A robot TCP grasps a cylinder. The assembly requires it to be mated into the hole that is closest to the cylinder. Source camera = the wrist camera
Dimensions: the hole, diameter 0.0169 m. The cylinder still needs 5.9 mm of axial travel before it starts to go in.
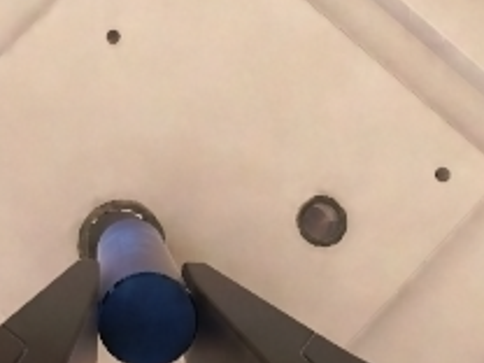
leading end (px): x=130, y=251
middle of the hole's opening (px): x=120, y=243
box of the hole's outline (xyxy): [85, 209, 154, 278]
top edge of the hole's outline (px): x=120, y=208
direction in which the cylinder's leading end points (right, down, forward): [0.00, -0.13, 0.99]
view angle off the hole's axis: 1 deg
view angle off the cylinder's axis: 13 deg
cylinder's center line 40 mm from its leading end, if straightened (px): x=133, y=256
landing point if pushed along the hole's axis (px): x=130, y=250

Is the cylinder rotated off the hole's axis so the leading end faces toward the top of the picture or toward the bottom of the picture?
up

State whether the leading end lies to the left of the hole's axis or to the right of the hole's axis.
right

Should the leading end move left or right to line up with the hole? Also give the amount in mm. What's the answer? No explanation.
left, 2.6 mm

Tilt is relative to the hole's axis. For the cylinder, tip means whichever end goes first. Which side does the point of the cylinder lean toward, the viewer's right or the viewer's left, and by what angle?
The viewer's left, 2°

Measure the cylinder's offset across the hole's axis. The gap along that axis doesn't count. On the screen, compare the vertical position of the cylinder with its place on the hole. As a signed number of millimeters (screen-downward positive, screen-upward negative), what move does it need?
-1.7 mm
